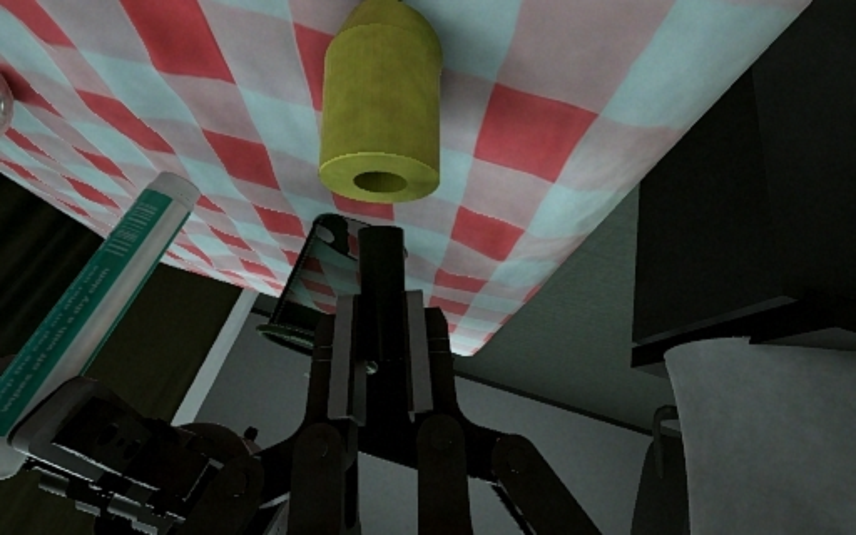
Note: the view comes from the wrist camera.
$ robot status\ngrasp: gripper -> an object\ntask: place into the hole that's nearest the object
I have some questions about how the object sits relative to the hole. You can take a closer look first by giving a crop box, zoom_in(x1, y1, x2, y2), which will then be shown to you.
zoom_in(260, 90, 550, 380)
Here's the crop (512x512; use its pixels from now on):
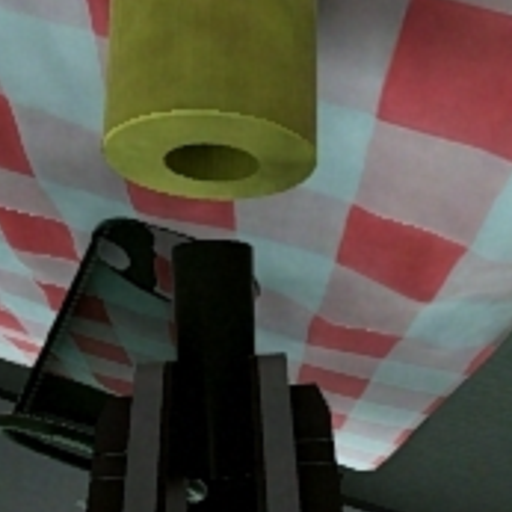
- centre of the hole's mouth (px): (212, 164)
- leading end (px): (211, 247)
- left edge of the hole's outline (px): (163, 161)
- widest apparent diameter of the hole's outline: 96 px
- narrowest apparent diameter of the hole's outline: 38 px
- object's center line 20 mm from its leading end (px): (216, 350)
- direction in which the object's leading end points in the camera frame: [-0.05, -0.99, 0.09]
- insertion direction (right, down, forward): [0.00, -0.99, 0.16]
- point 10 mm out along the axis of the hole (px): (210, 212)
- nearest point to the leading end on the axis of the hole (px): (209, 247)
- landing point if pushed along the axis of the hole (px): (214, 164)

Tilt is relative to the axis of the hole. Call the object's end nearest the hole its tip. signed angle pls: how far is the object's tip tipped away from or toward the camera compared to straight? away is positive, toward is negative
-4°

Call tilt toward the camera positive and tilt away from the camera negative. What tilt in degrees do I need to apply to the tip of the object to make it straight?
-4°

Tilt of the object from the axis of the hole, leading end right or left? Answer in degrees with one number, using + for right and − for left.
-4
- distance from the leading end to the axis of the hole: 0.4 mm
